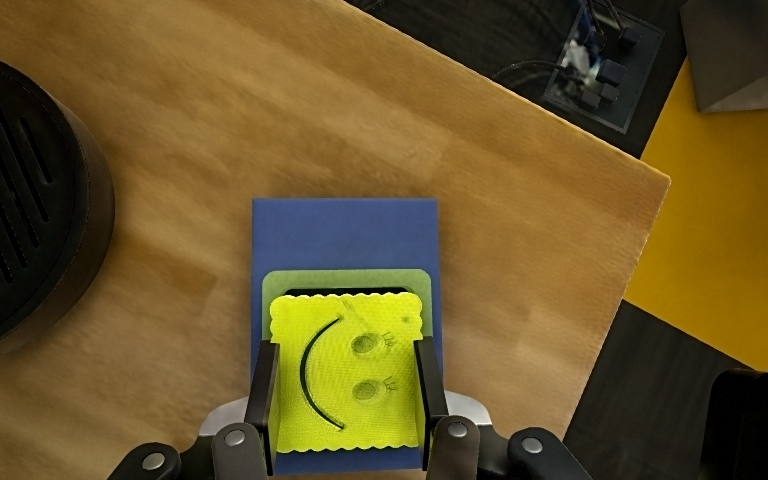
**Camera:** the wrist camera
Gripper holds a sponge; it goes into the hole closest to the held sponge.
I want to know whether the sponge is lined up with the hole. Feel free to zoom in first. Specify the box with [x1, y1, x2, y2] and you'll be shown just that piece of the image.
[250, 170, 520, 440]
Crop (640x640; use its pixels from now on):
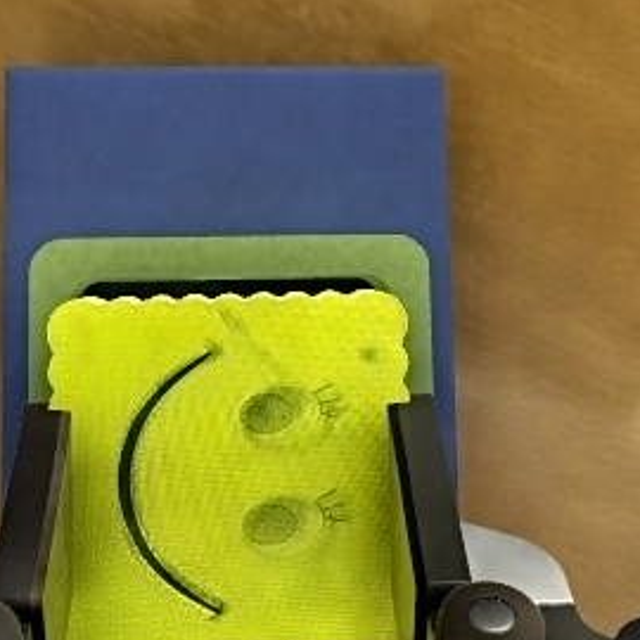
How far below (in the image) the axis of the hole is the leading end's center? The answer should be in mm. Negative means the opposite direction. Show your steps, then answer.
Leading end at (232, 455), hole at (234, 439)
Gap along the axis ≈ 3.3 mm
Pushed straight in, it lands at (231, 453)
Its miss has a component of 14.1 px down in the image
Scale that way ≈ 6.47 px/mm
Offset = 14.1 / 6.47 = 2.2 mm
Final answer: 2.2
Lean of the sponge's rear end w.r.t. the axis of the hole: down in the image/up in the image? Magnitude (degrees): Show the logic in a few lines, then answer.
Leading end at (232, 455)
20 mm back along its center line: (231, 477)
If it were straight, that would be at (237, 467)
The difference has a component of 9.7 px down in the image
At about 7.32 px/mm, that's 9.7 / 7.32 = 1.3 mm
Its rear end leans asin(1.3 / 20) = 4° that way, so its leading end points up in the image
Final answer: 4° down
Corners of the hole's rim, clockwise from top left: (69, 278), (390, 273), (400, 601), (68, 615)
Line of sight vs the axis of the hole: 5°
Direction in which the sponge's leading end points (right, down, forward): [-0.06, 0.07, 1.00]
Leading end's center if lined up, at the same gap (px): (235, 440)
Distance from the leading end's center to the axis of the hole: 2.2 mm
